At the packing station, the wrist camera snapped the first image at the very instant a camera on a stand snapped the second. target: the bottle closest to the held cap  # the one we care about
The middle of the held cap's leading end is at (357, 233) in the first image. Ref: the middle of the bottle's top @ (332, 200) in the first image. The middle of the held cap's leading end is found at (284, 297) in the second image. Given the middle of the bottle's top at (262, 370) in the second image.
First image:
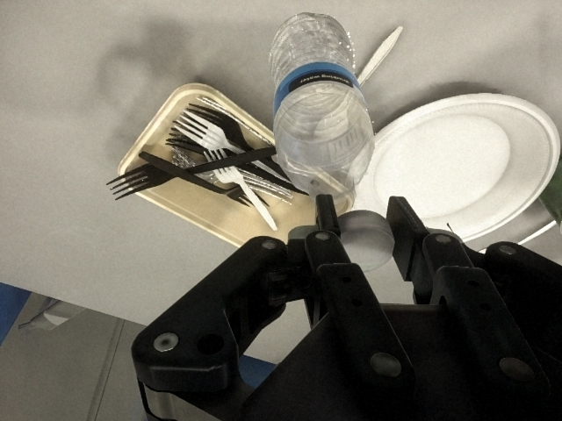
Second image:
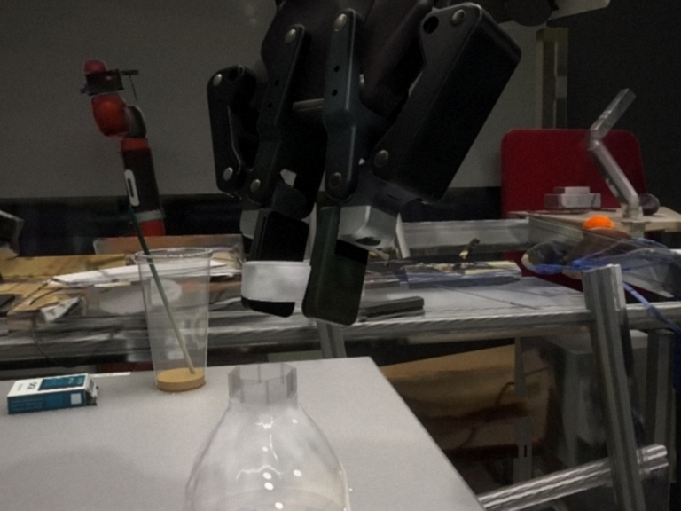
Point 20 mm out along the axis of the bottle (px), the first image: (337, 228)
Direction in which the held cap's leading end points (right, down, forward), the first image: [0.01, -0.64, 0.77]
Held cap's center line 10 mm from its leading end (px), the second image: (284, 268)
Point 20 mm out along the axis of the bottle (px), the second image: (260, 315)
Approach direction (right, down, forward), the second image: [0.02, 0.99, 0.12]
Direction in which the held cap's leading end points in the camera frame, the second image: [-0.03, 1.00, 0.03]
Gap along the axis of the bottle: 27 mm
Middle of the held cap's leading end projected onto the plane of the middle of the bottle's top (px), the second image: (286, 372)
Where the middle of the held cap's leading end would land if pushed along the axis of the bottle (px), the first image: (349, 193)
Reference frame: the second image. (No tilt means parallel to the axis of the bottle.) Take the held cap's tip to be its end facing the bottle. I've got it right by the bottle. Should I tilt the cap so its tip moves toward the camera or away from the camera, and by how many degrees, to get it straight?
Tip away from the camera, 5°
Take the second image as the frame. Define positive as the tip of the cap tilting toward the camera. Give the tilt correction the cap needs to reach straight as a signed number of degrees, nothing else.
-5
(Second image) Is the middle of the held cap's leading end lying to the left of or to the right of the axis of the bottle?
Right
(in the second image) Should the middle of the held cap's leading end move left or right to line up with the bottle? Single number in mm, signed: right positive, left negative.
-9
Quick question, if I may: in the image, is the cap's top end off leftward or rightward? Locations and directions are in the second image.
It is off 3° rightward.
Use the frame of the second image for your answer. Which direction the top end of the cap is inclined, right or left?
It is inclined to the right.
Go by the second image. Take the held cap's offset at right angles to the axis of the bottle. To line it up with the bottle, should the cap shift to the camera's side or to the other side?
the other side
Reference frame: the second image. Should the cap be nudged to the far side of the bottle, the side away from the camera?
Yes
